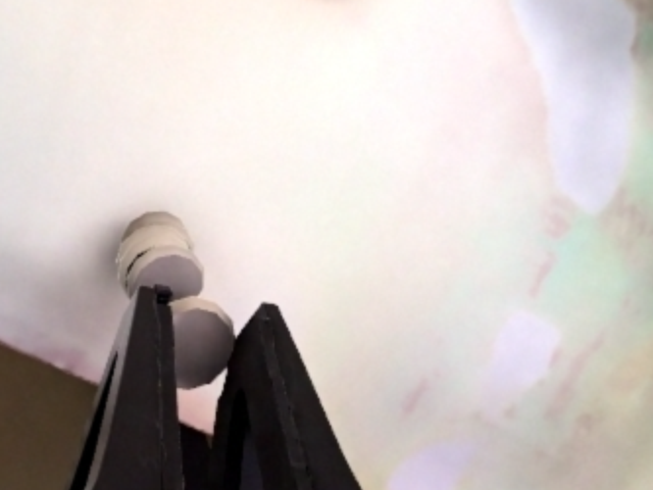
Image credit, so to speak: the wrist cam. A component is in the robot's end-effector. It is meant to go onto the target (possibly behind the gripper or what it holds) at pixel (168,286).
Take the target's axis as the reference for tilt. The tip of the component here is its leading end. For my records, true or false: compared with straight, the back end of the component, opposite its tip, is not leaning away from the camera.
True
